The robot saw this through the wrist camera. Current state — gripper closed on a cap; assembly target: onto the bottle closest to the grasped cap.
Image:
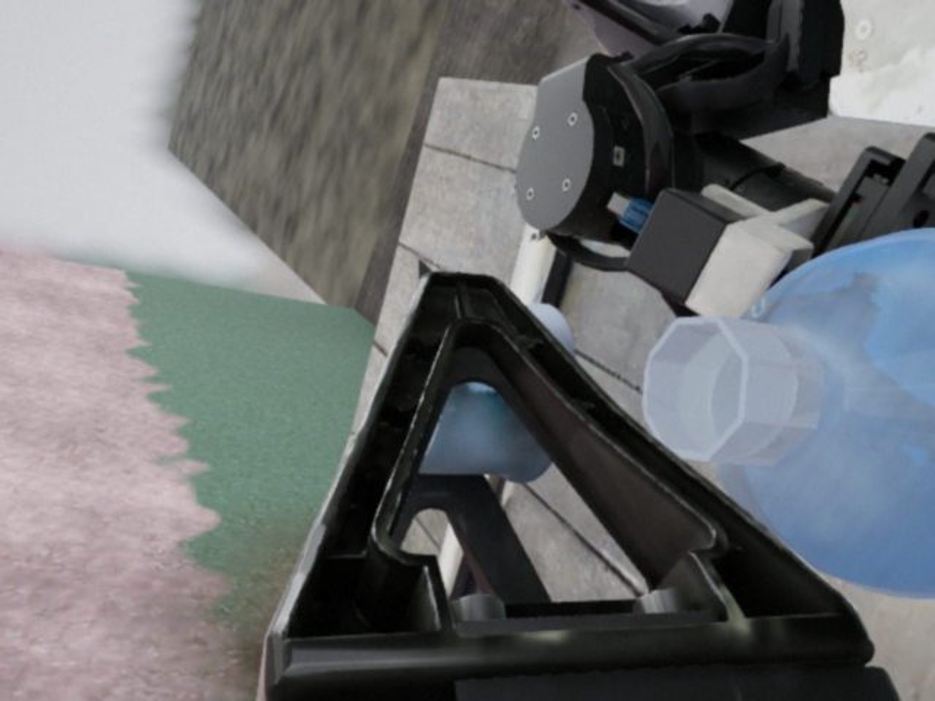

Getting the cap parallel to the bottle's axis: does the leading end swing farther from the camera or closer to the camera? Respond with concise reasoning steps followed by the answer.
Leading end at (529,392)
10 mm back along its center line: (479,386)
If it were straight, that would be at (482,386)
The difference has a component of 3.8 px farther from the camera
At about 2.81 px/mm, that's 3.8 / 2.81 = 1.4 mm
Its back end leans asin(1.4 / 10) = 8° that way, so its leading end points closer to the camera
So: Farther

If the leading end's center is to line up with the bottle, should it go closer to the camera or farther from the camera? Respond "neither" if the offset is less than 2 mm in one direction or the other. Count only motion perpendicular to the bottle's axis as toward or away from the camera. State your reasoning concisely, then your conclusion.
Leading end at (529,392), bottle at (691,386)
Gap along the axis ≈ 27.3 mm
Pushed straight on, it lands at (644,407)
Its miss has a component of 43.5 px farther from the camera
Scale that way ≈ 3.61 px/mm
Offset = 43.5 / 3.61 = 12.0 mm
So: Closer

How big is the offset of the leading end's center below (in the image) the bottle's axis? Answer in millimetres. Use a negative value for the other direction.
5.3
